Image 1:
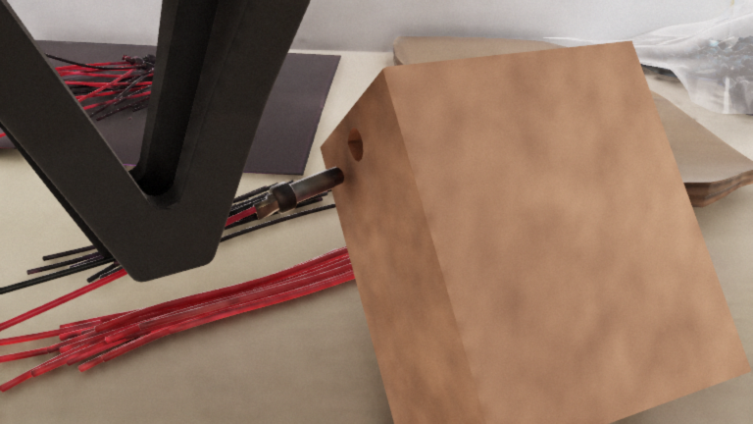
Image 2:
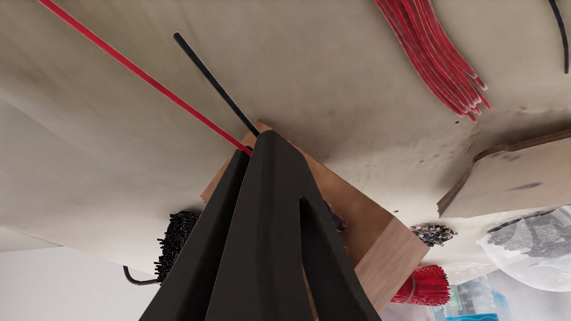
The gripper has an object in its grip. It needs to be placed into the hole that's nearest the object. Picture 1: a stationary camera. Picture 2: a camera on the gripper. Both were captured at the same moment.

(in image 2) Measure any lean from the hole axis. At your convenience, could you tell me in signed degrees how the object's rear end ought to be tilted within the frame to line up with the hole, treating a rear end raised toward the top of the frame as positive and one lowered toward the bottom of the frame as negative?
-6°

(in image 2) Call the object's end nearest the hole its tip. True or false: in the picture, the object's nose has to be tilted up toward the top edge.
True

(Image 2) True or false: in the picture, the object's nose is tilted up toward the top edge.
False

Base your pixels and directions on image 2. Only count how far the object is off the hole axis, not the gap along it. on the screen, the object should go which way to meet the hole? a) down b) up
a

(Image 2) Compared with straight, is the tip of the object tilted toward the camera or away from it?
The tip is tilted 10° toward the camera.

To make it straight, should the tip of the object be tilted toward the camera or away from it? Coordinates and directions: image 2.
The tip should be tilted 10° away from the camera.

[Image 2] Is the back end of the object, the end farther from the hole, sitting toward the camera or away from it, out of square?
Away from it
